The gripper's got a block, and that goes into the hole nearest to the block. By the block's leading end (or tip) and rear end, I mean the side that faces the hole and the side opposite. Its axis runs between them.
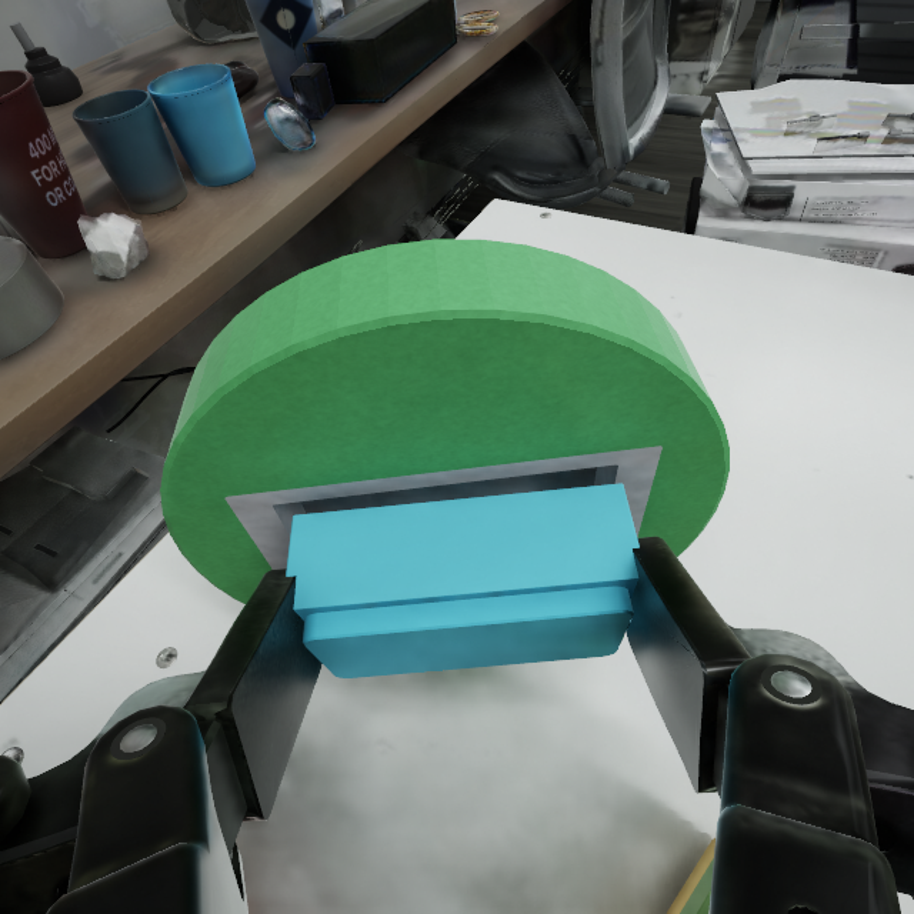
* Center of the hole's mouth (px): [453, 534]
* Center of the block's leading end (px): [462, 536]
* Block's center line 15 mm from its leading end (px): [467, 604]
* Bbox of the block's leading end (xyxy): [292, 482, 623, 580]
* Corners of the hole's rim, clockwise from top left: [271, 505], [618, 464], [599, 559], [321, 590]
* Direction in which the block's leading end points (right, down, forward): [-0.06, -0.82, 0.57]
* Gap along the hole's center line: 3.6 mm
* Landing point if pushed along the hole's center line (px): [461, 522]
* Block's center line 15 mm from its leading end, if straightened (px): [469, 601]
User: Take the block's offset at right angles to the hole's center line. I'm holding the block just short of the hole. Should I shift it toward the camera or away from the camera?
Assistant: I should shift it away from the camera.
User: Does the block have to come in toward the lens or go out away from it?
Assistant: out
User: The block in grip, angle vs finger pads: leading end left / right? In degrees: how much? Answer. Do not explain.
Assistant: Left, 0.1°
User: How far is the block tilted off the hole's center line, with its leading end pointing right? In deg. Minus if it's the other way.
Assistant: 1.4
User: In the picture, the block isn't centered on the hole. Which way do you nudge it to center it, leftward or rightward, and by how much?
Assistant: Leftward, 2.0 mm
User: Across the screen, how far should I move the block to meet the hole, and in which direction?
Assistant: 2.0 mm to the left
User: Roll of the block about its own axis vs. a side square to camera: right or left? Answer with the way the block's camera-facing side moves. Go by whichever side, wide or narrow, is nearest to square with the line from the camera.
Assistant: Left
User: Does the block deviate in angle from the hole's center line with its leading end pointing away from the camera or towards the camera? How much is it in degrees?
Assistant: Towards, 4.8°
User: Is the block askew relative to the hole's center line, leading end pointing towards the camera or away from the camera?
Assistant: Towards
